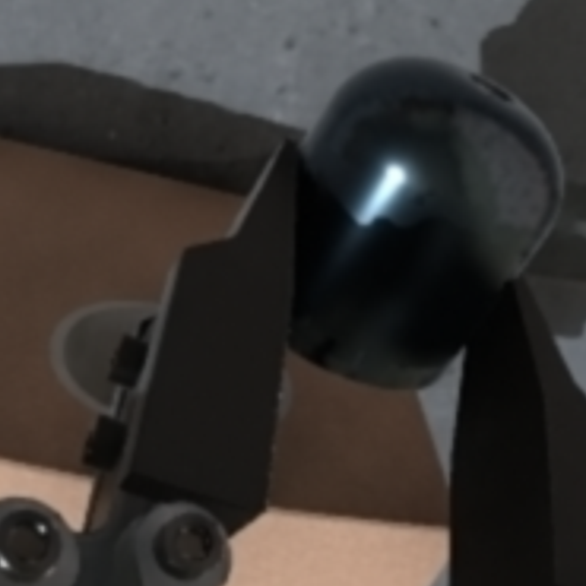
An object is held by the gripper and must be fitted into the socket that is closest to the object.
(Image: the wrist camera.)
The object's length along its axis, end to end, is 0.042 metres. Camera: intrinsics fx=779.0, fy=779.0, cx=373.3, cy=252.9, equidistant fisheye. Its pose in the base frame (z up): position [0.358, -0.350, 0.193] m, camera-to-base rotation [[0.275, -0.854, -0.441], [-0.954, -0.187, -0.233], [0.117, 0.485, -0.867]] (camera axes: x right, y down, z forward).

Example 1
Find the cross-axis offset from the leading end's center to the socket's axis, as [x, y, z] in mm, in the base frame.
[1.6, 22.7, -6.0]
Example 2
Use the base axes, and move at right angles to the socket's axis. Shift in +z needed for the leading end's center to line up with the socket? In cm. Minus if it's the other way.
-0.60
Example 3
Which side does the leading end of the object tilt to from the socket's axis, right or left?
left
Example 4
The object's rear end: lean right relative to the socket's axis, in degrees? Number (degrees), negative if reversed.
10.0
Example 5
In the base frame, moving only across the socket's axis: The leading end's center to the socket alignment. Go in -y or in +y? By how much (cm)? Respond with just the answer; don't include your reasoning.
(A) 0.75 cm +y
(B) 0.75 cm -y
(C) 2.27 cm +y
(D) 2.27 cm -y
C
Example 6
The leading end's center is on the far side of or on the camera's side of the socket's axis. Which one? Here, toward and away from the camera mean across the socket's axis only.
camera's side
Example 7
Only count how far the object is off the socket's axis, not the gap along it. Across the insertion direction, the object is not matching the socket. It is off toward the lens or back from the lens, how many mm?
Toward the lens, 2.0 mm.
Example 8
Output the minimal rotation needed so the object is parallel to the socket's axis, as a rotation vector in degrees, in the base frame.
[0, 3, 10]
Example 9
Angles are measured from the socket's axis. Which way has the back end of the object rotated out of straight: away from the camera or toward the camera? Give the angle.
Toward the camera, 1.8°
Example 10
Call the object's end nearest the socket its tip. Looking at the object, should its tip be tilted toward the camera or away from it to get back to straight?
toward
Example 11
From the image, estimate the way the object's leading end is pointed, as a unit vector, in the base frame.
[-0.97, 0.23, -0.06]
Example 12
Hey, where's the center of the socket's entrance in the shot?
(172, 364)
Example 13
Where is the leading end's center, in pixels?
(342, 313)
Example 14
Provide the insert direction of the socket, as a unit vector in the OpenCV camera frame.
[-0.34, 0.84, 0.42]
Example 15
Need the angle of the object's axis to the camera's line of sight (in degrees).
59.9
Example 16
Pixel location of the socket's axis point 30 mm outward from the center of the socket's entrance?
(215, 212)
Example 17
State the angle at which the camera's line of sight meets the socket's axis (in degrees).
52.4
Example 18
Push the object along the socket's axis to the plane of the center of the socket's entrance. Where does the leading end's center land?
(301, 415)
